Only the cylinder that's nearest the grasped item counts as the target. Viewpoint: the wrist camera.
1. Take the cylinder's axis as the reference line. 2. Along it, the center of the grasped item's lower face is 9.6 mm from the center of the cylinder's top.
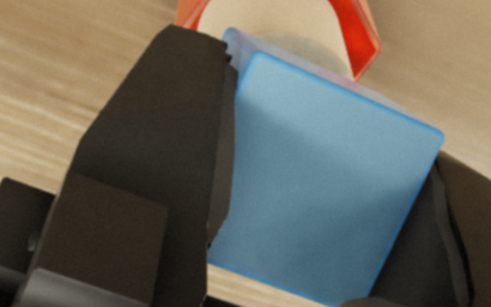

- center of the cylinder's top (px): (274, 109)
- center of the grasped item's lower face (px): (272, 138)
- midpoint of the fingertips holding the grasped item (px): (295, 139)
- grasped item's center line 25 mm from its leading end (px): (305, 182)
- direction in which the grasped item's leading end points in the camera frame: [-0.20, -0.18, 0.96]
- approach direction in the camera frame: [-0.07, -0.47, 0.88]
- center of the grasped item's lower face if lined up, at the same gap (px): (277, 138)
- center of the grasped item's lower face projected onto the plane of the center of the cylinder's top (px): (269, 109)

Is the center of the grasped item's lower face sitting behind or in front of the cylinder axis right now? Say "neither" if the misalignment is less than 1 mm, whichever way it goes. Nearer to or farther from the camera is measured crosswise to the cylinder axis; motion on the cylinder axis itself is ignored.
neither

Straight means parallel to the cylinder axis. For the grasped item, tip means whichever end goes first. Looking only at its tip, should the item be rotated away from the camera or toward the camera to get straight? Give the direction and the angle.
Toward the camera, 16°

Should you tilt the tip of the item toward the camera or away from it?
toward
